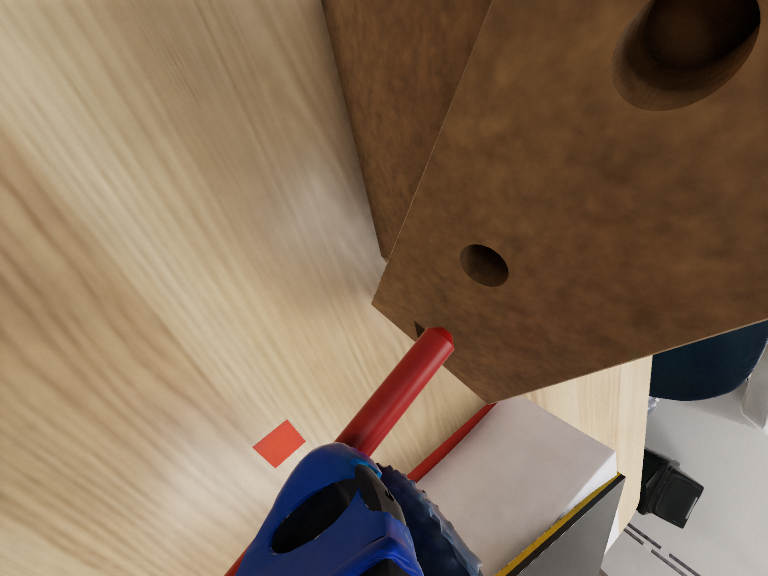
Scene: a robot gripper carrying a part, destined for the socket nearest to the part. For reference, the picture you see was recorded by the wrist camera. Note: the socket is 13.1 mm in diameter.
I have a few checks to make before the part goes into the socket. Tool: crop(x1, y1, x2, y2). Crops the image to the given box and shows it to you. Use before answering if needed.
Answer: crop(310, 200, 540, 430)
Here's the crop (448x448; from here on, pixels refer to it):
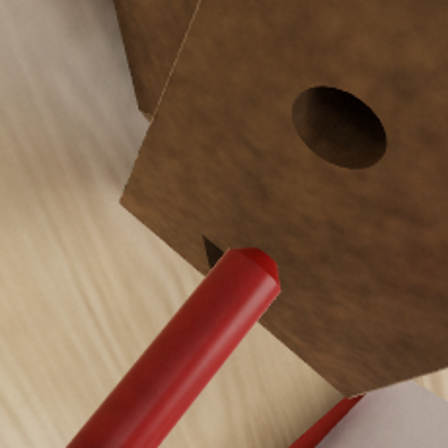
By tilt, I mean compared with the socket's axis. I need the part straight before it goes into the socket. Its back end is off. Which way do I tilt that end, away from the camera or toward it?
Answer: Toward the camera.
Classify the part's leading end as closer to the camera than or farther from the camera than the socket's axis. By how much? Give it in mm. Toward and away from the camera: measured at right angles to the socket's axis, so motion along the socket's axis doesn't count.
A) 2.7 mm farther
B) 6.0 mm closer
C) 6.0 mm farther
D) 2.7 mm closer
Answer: C
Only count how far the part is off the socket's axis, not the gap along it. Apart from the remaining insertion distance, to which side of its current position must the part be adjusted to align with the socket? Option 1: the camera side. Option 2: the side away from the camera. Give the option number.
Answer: 1
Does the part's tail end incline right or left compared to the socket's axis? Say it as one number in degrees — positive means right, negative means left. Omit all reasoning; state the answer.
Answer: -0.6
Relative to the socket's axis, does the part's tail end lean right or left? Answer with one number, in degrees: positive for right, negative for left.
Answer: -0.6
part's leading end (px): (264, 256)
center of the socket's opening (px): (337, 129)
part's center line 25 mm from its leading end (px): (131, 423)
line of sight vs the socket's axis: 48.5 degrees
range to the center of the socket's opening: 8.7 cm
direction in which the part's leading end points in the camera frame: [0.65, -0.73, 0.21]
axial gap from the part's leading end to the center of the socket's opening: 17.9 mm
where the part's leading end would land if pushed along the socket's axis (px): (335, 165)
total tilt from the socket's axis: 16.0 degrees
